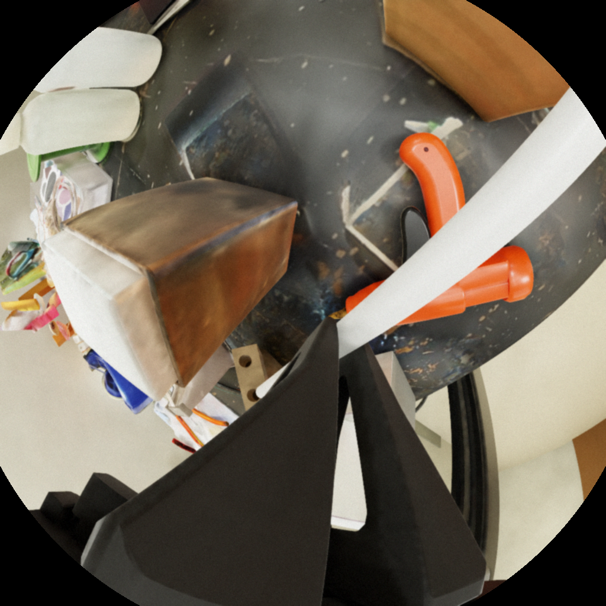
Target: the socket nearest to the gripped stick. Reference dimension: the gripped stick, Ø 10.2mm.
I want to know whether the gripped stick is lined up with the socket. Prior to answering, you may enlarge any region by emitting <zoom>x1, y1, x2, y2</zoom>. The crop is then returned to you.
<zoom>220, 350, 320, 450</zoom>
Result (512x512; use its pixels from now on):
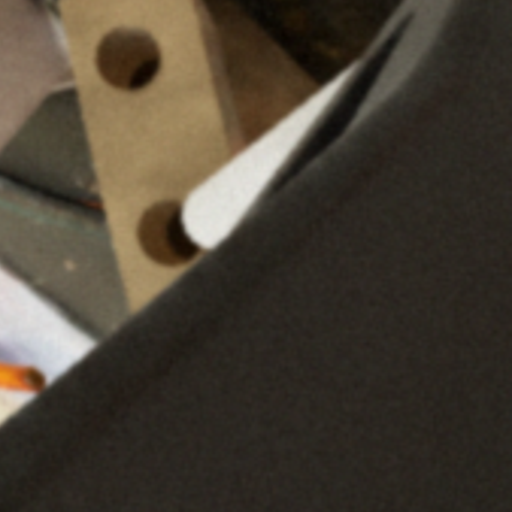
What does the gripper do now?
Swing the gripped stick's back end 17 deg left and 8 deg down in the image, pivoting on its leading end. Shift the gripped stick 7.9 mm left and 2.9 mm down in the image. Then guide it straight in.
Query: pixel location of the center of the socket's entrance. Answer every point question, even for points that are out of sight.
x=170, y=233
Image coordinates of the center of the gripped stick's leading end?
x=214, y=217
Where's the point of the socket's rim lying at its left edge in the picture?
x=136, y=231
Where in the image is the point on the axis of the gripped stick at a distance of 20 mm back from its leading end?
x=244, y=198
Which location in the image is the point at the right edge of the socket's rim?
x=204, y=234
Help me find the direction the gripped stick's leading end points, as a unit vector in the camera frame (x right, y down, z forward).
[-0.37, 0.47, 0.80]
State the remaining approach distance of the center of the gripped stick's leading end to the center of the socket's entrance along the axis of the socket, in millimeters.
Unclear when looking along the axis: probably 0 to 15 mm. A side view would settle it.
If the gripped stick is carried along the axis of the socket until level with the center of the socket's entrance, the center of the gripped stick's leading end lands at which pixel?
x=219, y=218
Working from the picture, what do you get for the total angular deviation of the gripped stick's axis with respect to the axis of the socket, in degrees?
18
